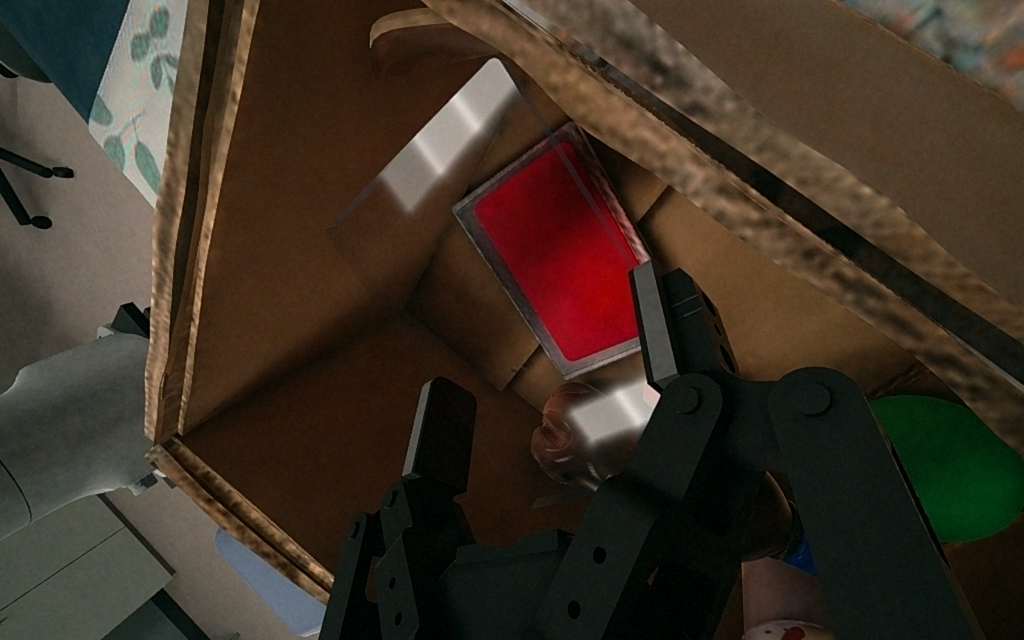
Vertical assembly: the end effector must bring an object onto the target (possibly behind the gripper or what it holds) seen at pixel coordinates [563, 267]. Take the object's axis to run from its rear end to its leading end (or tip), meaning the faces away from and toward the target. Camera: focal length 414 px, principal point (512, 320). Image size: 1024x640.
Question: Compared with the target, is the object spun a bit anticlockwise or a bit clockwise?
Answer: anticlockwise

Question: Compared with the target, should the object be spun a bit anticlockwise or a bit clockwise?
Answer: clockwise

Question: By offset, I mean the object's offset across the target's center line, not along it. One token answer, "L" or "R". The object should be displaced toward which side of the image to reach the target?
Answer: L

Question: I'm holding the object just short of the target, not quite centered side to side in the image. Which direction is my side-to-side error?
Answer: Rightward.

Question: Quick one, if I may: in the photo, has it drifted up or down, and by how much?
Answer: Up, 7.9 mm

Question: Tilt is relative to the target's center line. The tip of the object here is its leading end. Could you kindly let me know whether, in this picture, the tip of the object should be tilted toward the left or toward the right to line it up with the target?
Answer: The tip should be tilted toward the left.

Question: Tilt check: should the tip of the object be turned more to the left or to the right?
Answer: left
